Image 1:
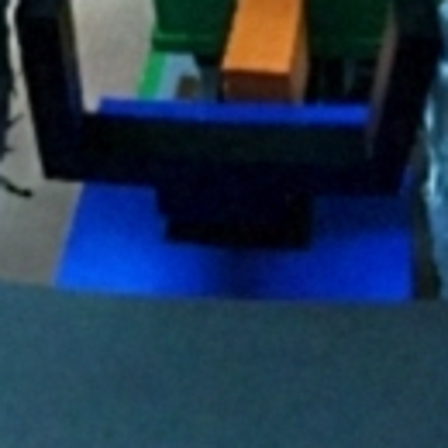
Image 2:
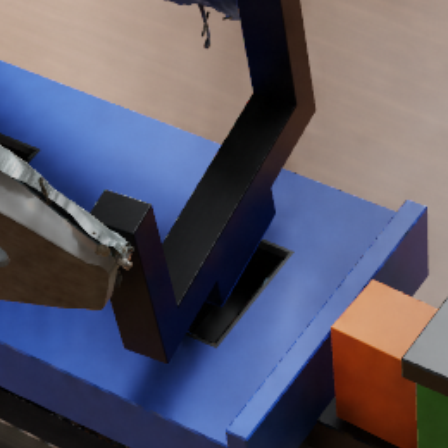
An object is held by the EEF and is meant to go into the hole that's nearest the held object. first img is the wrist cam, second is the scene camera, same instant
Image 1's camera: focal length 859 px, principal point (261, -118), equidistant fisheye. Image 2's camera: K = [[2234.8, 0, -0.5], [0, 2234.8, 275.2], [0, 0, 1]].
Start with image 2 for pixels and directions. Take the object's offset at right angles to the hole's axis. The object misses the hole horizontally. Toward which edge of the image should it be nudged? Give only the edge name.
left
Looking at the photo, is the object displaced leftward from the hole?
No
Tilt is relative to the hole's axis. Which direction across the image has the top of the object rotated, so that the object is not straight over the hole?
Left
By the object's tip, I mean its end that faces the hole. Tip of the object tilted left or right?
Right
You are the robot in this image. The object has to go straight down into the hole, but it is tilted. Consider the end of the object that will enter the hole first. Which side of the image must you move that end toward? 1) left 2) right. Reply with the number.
1
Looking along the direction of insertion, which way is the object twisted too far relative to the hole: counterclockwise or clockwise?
counterclockwise
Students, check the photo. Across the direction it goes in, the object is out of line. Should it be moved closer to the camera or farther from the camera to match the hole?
Closer
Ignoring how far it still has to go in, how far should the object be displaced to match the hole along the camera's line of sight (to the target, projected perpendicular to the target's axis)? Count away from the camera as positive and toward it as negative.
-2.3 mm
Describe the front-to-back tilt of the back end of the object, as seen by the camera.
Leaning toward the camera
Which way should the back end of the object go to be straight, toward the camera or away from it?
Away from the camera, by 7°.
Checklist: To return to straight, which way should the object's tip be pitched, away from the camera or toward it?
The tip should be pitched 7° toward the camera.
